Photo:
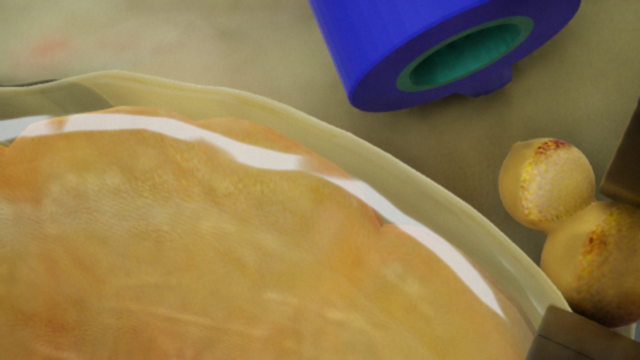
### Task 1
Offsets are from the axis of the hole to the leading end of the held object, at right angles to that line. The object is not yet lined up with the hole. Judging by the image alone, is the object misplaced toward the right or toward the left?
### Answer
Toward the right
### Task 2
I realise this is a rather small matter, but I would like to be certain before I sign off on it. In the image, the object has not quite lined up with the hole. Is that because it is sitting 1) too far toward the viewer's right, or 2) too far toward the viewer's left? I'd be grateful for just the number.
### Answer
1
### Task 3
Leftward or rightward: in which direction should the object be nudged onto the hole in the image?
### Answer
Leftward
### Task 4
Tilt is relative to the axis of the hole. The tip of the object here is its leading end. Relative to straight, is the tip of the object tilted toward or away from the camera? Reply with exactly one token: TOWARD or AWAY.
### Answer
AWAY
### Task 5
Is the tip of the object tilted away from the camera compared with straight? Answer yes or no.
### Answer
yes
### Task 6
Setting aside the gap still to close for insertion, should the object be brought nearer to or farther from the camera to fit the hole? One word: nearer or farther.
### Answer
nearer
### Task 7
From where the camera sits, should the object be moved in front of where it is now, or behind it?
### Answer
in front
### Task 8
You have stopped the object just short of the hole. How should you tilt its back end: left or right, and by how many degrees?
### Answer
Left, 12°
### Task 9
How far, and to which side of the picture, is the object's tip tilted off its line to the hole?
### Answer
12° to the left
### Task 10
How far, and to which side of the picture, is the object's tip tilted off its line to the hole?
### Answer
12° to the left
